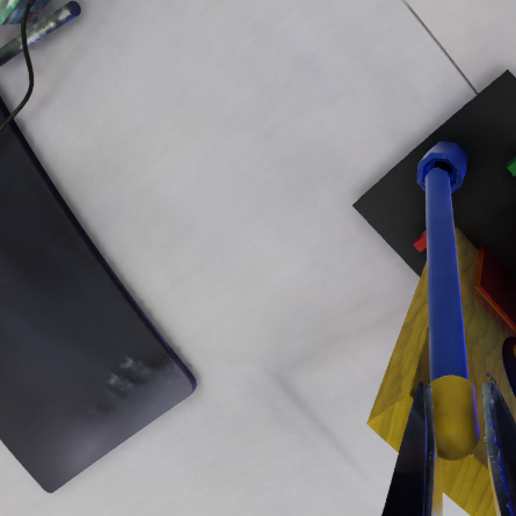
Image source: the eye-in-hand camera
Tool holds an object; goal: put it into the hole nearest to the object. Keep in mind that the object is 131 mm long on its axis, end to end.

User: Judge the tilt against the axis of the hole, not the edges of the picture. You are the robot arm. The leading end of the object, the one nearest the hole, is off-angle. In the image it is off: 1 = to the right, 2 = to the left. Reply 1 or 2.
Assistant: 2

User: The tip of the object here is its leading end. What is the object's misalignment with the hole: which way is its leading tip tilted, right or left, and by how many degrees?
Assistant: Left, 8 degrees

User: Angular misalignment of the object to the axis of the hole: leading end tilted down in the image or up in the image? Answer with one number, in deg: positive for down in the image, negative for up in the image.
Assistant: -15

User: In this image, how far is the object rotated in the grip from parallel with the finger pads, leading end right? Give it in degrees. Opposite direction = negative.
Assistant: 1

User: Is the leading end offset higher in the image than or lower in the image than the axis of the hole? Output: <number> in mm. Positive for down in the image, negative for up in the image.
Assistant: 0
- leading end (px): [437, 175]
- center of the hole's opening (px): [439, 174]
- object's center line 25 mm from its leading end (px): [439, 206]

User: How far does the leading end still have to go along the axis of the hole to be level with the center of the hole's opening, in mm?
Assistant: Can't tell exactly when looking along the axis: about 0 to 8 mm. A look from the side would settle it.
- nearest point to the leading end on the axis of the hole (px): [439, 175]
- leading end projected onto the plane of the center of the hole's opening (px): [437, 174]
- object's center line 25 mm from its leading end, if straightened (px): [429, 189]
